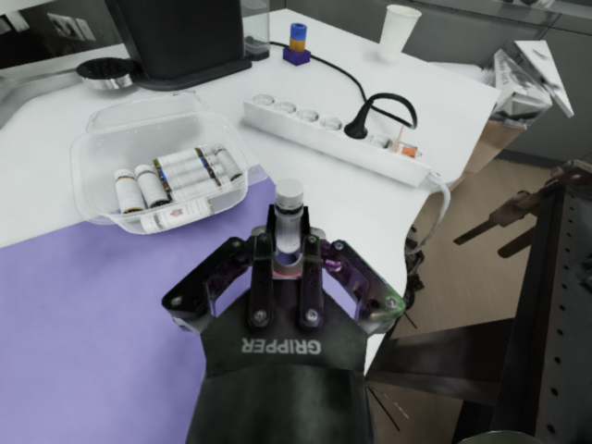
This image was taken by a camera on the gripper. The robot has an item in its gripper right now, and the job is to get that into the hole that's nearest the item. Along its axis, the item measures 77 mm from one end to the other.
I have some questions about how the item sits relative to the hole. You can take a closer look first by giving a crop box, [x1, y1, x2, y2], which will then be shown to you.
[210, 180, 340, 310]
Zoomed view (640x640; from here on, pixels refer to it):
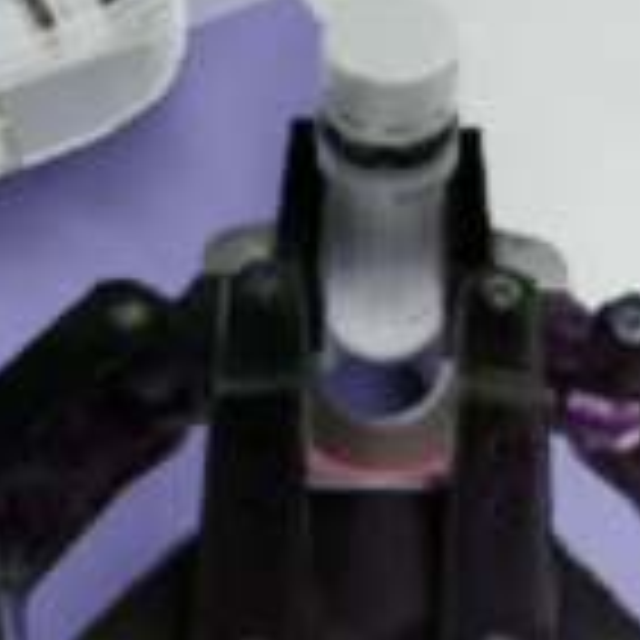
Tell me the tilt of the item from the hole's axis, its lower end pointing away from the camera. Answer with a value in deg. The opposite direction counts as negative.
-6
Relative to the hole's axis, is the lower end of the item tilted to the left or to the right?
Right
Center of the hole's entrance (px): (383,359)
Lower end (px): (382,321)
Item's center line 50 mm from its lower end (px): (387,155)
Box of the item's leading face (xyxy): [326, 275, 438, 370]
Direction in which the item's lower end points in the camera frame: [-0.04, 0.64, 0.76]
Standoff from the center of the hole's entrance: 19.0 mm
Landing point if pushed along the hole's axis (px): (376,360)
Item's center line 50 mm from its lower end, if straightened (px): (404,184)
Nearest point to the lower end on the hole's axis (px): (390,320)
